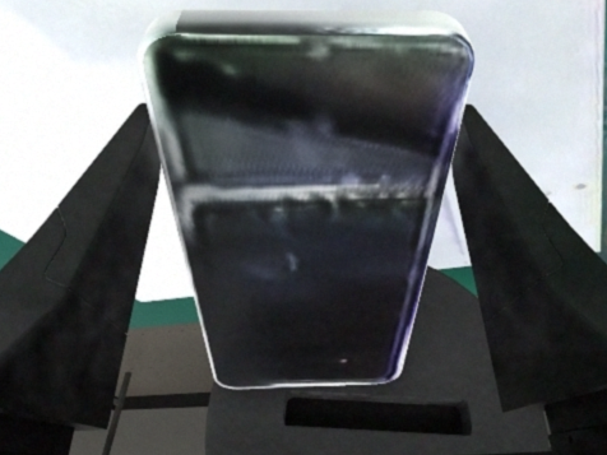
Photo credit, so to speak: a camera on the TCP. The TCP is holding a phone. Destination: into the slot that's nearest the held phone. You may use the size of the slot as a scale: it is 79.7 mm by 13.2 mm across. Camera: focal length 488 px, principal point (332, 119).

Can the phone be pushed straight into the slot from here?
No. Tilt the phone's tail end 14° down in the image, pivoting on its leading end. Twist it 5° clockwise, as seen from its tail end. Move the phone 29 mm right and 14 mm down in the image. Then slide it straight in.

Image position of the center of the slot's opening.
(377, 412)

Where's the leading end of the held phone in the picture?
(308, 373)

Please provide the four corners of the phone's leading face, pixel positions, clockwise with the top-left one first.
(230, 363), (384, 357), (388, 384), (227, 390)

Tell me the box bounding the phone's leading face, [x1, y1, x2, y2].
[227, 357, 388, 390]

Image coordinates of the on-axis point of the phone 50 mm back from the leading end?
(308, 308)

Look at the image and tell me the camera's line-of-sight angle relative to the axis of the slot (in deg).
10°

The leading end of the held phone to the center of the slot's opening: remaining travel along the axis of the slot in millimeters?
Unclear when looking along the axis: roughly 0 to 22 mm. A look from the side would settle it.

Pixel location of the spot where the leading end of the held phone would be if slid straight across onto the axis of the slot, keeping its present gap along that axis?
(378, 410)

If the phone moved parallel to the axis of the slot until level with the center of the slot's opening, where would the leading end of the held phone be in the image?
(308, 376)
